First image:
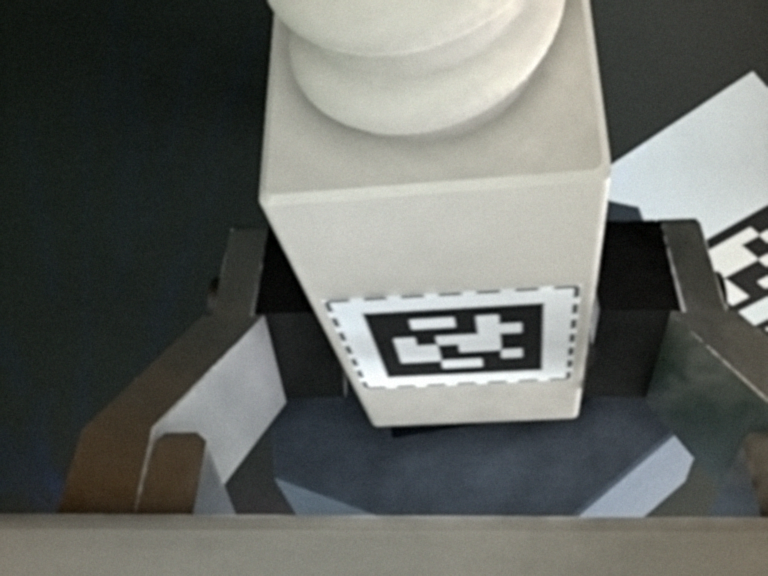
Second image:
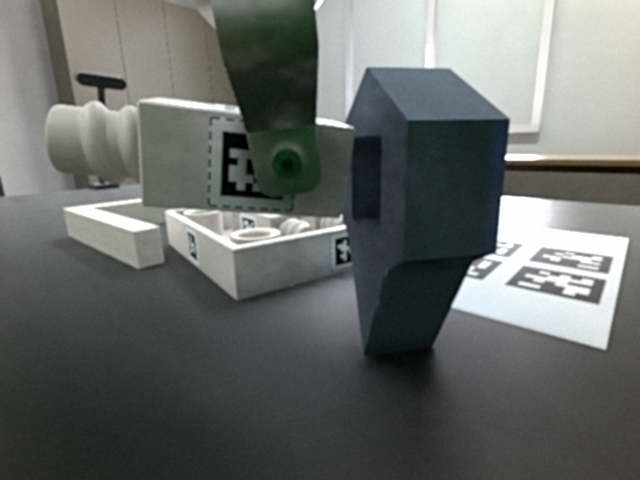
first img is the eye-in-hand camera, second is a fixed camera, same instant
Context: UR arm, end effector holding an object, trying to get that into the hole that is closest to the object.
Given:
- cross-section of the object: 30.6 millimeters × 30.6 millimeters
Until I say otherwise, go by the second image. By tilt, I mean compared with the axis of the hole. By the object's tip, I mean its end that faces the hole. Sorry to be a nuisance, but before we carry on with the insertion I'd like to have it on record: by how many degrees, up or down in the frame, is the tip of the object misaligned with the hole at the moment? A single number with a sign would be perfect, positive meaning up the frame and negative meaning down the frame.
-7°

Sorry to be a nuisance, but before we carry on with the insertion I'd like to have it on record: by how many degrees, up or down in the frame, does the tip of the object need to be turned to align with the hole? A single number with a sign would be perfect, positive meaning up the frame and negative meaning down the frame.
+7°

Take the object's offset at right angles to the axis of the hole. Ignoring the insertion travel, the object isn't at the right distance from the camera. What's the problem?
It's too close to the camera.

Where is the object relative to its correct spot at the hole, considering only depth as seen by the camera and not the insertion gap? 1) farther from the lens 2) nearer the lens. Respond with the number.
2

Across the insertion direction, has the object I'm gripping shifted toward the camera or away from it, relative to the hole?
It has shifted toward the camera.

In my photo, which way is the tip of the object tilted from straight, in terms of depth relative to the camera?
Away from the camera

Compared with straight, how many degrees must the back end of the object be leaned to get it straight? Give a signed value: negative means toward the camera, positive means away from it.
+2°

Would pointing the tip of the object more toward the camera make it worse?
No

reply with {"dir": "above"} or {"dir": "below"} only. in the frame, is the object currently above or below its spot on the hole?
{"dir": "above"}
